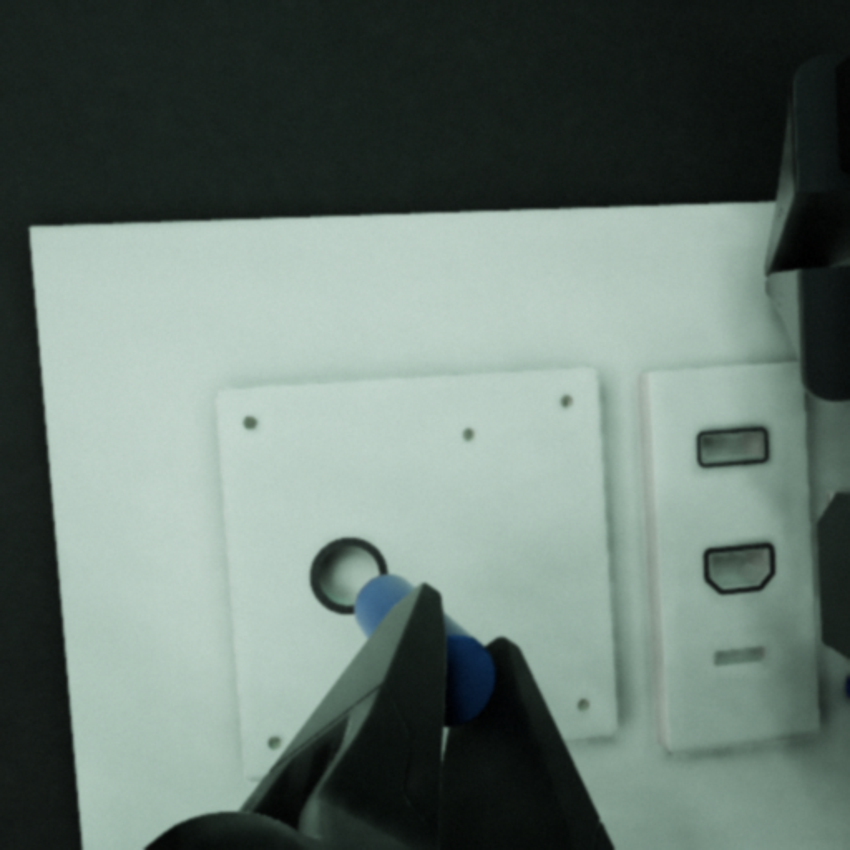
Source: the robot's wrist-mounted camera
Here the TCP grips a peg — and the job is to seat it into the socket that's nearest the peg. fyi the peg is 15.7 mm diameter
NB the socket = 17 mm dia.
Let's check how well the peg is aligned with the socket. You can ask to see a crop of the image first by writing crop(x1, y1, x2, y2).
crop(260, 490, 470, 700)
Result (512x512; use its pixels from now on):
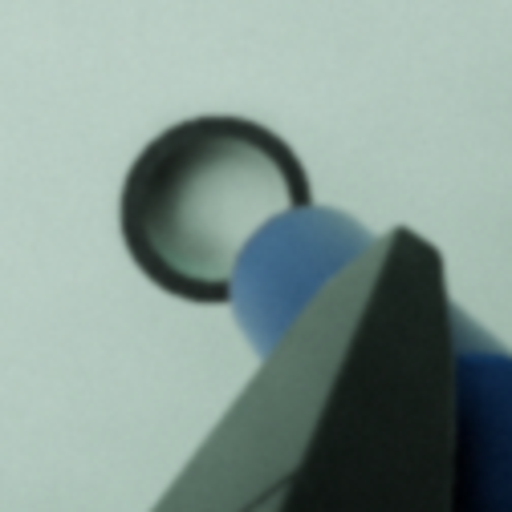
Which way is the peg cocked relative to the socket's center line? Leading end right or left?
left
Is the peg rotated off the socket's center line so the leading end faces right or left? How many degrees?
left, 9.9°
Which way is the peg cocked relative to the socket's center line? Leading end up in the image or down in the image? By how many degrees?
down, 1.1°
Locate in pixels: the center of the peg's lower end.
(307, 284)
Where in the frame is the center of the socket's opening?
(216, 209)
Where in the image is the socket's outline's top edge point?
(216, 136)
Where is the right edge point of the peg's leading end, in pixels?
(385, 277)
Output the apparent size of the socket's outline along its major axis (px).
150 px
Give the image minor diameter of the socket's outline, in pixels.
144 px
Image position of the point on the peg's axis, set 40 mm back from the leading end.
(434, 423)
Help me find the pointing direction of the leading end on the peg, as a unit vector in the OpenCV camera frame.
[-0.29, -0.01, 0.96]
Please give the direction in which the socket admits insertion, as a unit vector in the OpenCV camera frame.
[-0.12, -0.03, 0.99]
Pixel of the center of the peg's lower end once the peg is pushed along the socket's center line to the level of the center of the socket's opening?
(290, 203)
